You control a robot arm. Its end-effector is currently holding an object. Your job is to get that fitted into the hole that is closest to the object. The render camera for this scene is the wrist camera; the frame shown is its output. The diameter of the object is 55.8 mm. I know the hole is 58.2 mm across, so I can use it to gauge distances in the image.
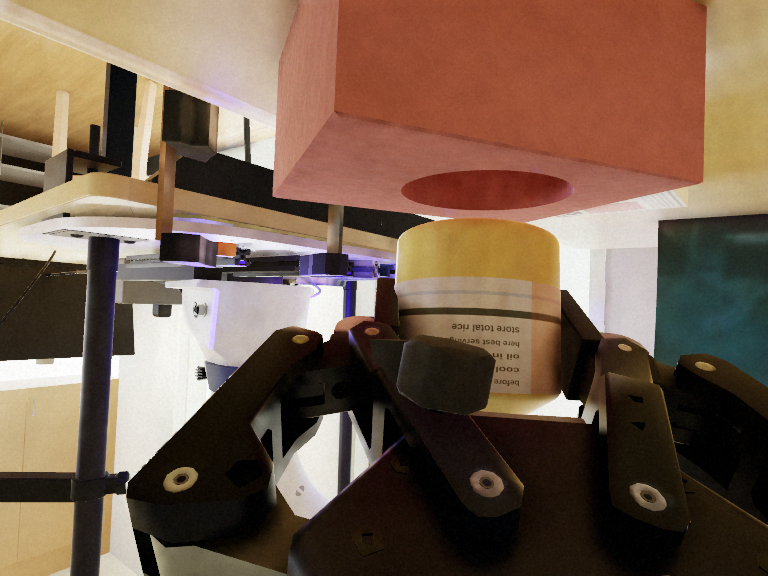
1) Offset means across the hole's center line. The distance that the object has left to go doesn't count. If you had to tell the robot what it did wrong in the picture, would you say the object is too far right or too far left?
I'd say it's too far left.
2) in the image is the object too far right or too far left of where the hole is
too far left
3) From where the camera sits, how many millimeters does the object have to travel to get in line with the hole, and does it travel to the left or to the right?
2.4 mm, to the right
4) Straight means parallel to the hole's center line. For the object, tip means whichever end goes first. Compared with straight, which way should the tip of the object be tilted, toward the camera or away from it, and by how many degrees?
Toward the camera, 7°
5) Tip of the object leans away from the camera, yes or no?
Yes
